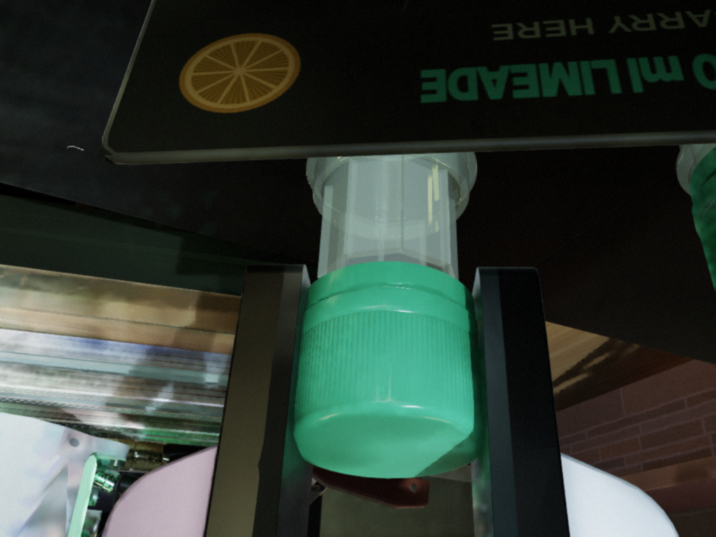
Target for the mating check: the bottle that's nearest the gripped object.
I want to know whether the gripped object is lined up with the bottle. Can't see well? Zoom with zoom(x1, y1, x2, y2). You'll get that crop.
zoom(260, 150, 610, 500)
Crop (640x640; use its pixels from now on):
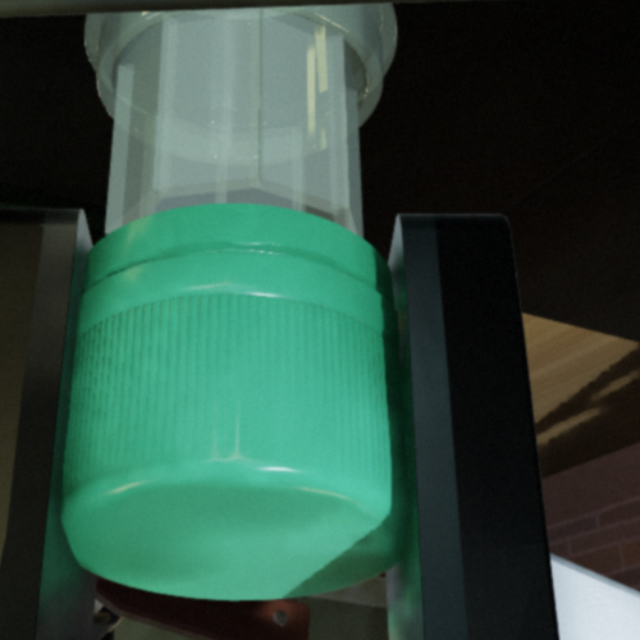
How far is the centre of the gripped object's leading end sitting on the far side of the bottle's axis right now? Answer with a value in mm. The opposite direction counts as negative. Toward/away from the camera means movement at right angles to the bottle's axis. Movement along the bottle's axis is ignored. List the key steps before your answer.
Leading end at (232, 296), bottle at (235, 245)
Gap along the axis ≈ 4.0 mm
Pushed straight on, it lands at (233, 249)
Its miss has a component of 4.4 px away from the camera
Scale that way ≈ 6.09 px/mm
Offset = 4.4 / 6.09 = 0.7 mm
Answer: 0.7
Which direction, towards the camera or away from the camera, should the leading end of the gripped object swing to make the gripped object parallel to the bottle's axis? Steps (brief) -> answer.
Leading end at (232, 296)
10 mm back along its center line: (232, 415)
If it were straight, that would be at (230, 420)
The difference has a component of 4.8 px towards the camera
At about 4.84 px/mm, that's 4.8 / 4.84 = 1.0 mm
Its back end leans asin(1.0 / 10) = 6° that way, so its leading end points away from the camera
Answer: Towards
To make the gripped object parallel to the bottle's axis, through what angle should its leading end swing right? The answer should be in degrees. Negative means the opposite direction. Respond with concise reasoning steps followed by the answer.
Leading end at (232, 296)
10 mm back along its center line: (232, 415)
If it were straight, that would be at (230, 420)
The difference has a component of 1.7 px right
At about 13.94 px/mm, that's 1.7 / 13.94 = 0.1 mm
Its back end leans asin(0.1 / 10) = 1° that way, so its leading end points left
Answer: 1
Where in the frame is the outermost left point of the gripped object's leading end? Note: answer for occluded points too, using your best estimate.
(73, 293)
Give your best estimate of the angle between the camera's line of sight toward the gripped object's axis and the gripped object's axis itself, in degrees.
58
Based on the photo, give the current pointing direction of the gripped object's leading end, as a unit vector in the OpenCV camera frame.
[0.03, -0.81, 0.58]
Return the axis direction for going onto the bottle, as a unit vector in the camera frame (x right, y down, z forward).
[0.04, -0.87, 0.50]
